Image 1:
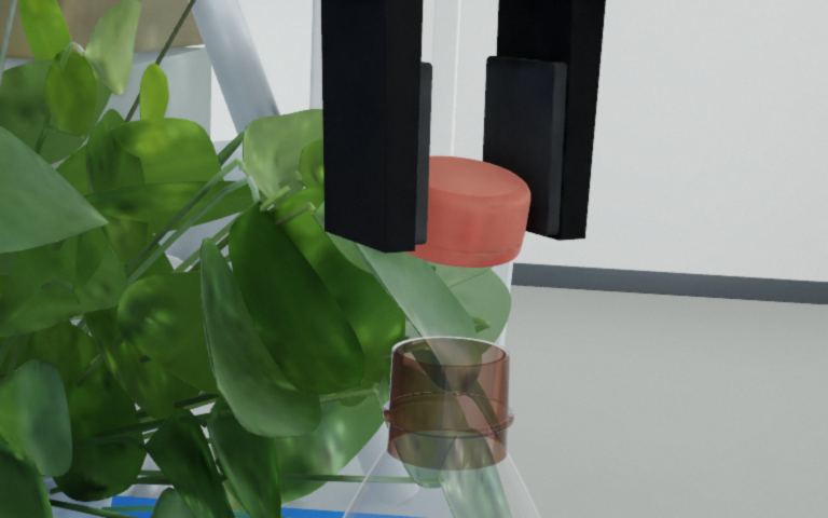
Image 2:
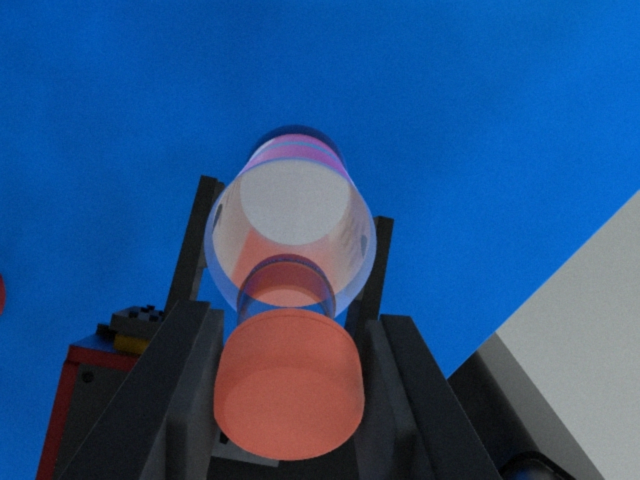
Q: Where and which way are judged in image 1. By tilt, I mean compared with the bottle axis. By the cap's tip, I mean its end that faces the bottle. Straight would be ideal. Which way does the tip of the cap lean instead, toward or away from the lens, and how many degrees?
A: Away from the lens, 10°

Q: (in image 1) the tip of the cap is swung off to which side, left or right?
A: left

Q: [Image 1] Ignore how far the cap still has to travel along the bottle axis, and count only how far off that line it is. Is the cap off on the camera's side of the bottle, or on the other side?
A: the other side

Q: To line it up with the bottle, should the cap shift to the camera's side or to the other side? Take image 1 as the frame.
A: the camera's side

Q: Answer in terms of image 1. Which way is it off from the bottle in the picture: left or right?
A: Left

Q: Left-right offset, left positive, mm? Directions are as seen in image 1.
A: 0.9 mm
